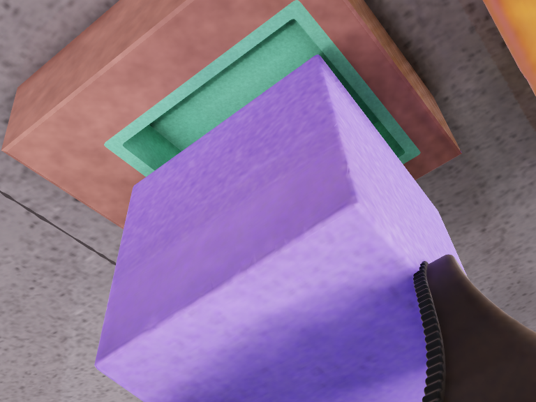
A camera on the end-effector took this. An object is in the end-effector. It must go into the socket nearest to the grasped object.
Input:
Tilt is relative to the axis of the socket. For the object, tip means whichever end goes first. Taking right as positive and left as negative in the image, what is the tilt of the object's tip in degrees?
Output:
2°

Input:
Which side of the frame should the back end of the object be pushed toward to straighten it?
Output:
Right

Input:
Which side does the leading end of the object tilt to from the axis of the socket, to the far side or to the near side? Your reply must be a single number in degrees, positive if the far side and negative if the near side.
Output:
11

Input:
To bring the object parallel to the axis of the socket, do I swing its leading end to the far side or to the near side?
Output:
near side

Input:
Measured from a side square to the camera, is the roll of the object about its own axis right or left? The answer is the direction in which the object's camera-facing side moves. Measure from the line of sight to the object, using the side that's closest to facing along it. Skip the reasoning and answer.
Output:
left

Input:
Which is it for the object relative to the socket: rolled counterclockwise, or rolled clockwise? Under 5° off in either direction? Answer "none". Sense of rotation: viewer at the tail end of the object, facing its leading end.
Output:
none

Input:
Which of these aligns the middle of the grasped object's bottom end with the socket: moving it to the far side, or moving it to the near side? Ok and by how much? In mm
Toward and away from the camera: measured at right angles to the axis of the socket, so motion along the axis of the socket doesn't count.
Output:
0 mm

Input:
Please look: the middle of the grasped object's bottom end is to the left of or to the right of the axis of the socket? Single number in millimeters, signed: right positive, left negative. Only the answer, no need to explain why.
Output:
3

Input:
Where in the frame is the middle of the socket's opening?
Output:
[269, 149]

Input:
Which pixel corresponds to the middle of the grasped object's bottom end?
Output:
[290, 198]

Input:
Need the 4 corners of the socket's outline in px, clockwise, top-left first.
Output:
[120, 145], [293, 17], [407, 152], [252, 244]

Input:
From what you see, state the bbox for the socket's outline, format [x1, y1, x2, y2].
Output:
[120, 17, 407, 244]

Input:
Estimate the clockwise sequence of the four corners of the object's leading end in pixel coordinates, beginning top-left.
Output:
[131, 185], [317, 51], [439, 211], [269, 310]

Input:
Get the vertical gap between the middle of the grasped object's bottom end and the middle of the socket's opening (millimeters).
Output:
22

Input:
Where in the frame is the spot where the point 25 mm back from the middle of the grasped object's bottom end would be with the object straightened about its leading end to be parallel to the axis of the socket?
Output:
[305, 272]

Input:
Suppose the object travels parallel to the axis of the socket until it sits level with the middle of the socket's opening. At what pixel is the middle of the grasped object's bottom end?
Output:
[279, 146]
